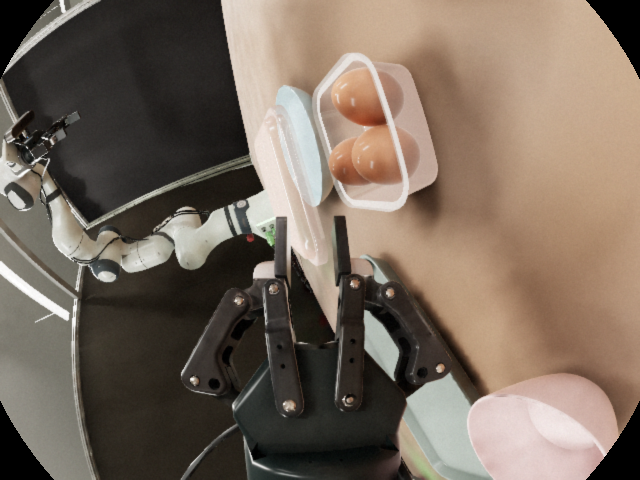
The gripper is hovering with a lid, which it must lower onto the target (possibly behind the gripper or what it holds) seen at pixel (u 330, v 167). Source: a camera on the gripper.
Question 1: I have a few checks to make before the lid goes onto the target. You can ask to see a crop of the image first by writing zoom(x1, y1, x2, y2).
zoom(150, 80, 370, 300)
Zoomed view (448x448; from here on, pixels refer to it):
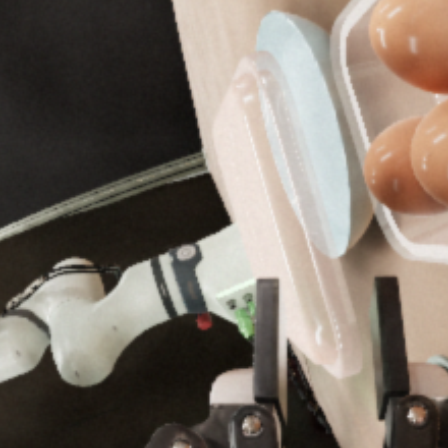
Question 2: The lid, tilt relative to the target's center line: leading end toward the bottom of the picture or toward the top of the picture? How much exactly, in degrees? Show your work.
Leading end at x=285, y=216
10 mm back along its center line: x=258, y=224
If it were straight, that would be at x=258, y=224
The difference has a component of 0.2 px toward the top of the picture
At about 2.85 px/mm, that's 0.2 / 2.85 = 0.1 mm
Its back end leans asin(0.1 / 10) = 1° that way, so its leading end points toward the bottom of the picture
So: down, 1°
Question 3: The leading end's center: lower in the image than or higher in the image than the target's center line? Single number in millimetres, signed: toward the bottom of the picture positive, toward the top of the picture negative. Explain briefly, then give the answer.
Leading end at x=285, y=216, target at x=368, y=178
Gap along the axis ≈ 33.9 mm
Pushed straight on, it lands at x=371, y=189
Its miss has a component of 11.6 px toward the bottom of the picture
Scale that way ≈ 2.68 px/mm
Offset = 11.6 / 2.68 = 4.3 mm
So: 4.3
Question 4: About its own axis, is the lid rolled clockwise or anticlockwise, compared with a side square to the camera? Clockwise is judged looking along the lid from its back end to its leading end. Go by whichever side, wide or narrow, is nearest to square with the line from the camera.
clockwise
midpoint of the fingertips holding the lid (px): x=328, y=299
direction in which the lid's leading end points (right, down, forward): [0.91, -0.34, 0.25]
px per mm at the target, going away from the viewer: 1.0
